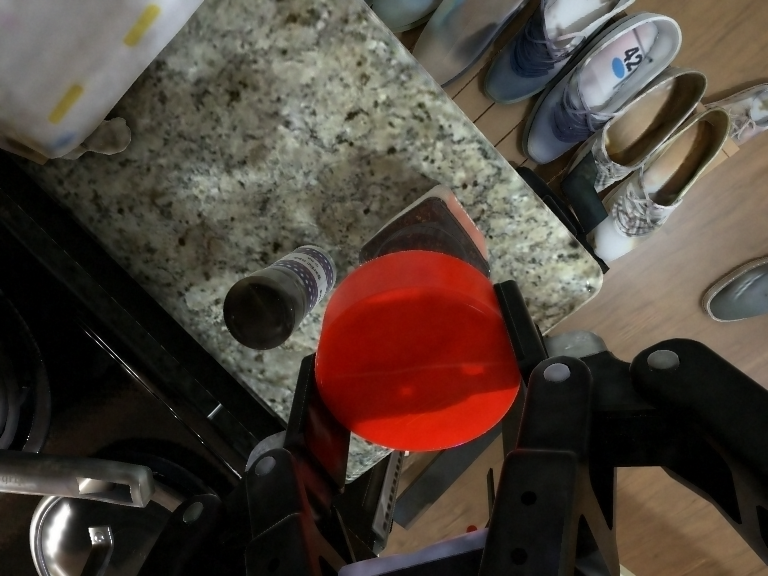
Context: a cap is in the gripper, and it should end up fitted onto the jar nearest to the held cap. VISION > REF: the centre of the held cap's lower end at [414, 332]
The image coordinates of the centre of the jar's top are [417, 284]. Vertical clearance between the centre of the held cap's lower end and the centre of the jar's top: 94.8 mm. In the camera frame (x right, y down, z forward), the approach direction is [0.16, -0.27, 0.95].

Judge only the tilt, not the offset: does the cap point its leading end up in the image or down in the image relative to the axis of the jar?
up
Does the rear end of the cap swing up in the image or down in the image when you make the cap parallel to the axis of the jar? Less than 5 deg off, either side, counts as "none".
up
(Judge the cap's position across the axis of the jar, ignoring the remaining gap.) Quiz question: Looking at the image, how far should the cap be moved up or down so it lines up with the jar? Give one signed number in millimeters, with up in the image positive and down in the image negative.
-11.4 mm
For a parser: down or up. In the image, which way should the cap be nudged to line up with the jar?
down
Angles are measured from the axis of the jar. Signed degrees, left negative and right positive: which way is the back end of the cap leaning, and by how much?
+7°
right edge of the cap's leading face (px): [508, 331]
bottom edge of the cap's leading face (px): [412, 402]
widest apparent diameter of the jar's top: 104 px
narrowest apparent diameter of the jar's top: 99 px
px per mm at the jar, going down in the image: 2.0
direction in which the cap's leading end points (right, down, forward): [0.03, -0.49, 0.87]
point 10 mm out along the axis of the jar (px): [415, 290]
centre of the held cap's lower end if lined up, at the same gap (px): [388, 365]
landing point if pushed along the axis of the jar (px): [434, 262]
